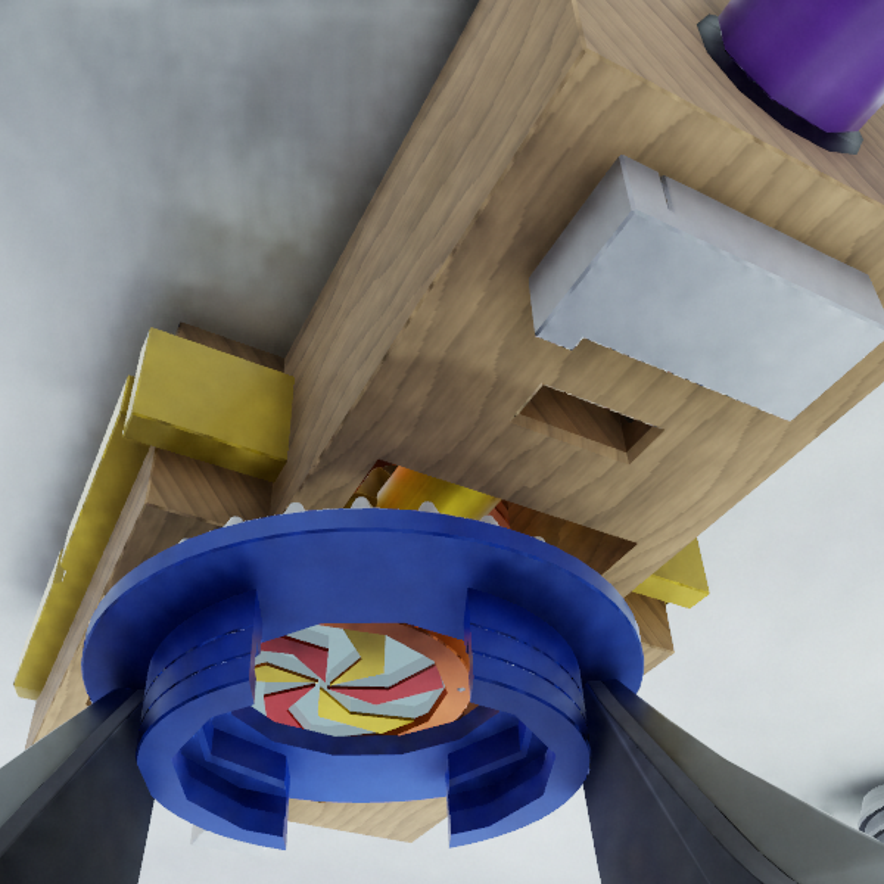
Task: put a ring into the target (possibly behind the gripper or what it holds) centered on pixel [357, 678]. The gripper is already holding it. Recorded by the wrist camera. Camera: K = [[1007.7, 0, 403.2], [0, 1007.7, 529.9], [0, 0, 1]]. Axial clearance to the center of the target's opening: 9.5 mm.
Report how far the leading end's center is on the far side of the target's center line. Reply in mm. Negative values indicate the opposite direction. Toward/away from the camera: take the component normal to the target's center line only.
-26.9

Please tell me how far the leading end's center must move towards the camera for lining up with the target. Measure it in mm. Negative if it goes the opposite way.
-26.9

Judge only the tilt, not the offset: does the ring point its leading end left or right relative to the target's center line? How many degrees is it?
1° left

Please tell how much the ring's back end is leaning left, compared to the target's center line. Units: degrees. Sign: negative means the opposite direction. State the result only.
-1
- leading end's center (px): [365, 646]
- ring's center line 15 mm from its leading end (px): [365, 738]
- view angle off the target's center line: 61°
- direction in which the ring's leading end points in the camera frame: [-0.02, -0.80, 0.61]
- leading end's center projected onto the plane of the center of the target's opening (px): [366, 593]
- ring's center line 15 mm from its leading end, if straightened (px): [363, 737]
